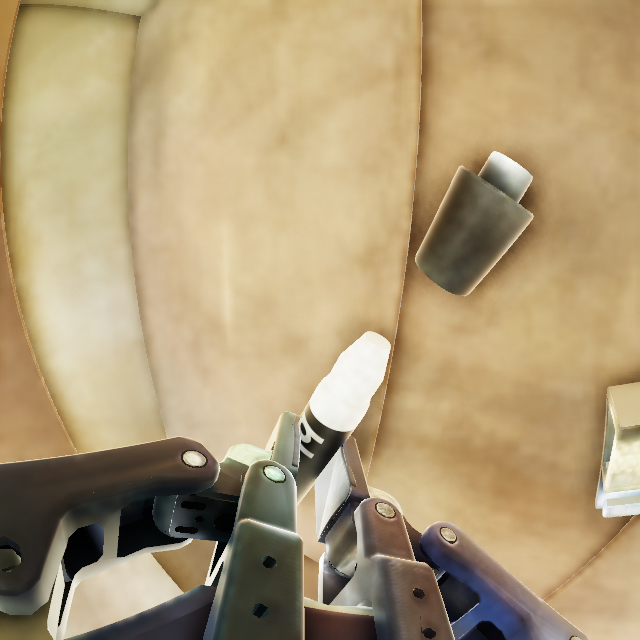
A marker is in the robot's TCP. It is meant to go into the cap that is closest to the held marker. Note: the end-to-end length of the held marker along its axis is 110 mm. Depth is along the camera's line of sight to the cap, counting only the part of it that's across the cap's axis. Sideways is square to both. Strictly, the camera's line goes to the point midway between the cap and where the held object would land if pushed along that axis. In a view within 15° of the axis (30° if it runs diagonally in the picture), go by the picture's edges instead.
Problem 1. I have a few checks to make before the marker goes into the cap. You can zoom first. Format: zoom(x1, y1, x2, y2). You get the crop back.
zoom(300, 140, 620, 460)
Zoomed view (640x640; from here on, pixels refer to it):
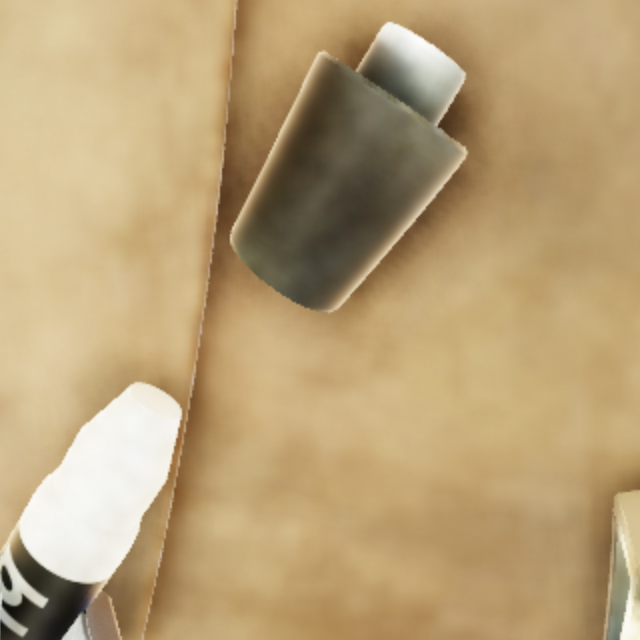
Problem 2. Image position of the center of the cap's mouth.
(285, 268)
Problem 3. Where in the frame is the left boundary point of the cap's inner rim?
(233, 232)
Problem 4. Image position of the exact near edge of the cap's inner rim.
(274, 286)
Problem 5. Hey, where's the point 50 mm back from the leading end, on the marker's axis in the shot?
(18, 620)
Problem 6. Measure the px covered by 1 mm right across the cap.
8.6
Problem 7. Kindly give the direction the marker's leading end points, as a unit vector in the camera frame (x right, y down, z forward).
[0.40, -0.81, -0.42]
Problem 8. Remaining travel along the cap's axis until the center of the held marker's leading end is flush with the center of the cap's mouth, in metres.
0.0266 m
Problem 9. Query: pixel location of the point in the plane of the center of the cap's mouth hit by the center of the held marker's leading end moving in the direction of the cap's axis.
(261, 245)
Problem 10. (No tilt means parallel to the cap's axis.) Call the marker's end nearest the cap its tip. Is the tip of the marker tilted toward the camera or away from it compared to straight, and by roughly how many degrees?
Away from the camera, 9.8°
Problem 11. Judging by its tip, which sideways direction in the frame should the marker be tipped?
Right
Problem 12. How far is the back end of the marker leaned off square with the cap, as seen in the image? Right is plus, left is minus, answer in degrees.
4.4°
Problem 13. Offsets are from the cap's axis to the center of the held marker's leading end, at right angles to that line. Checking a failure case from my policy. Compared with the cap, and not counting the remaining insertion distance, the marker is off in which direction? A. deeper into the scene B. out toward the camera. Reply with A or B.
A
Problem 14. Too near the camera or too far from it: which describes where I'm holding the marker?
Too far from it.
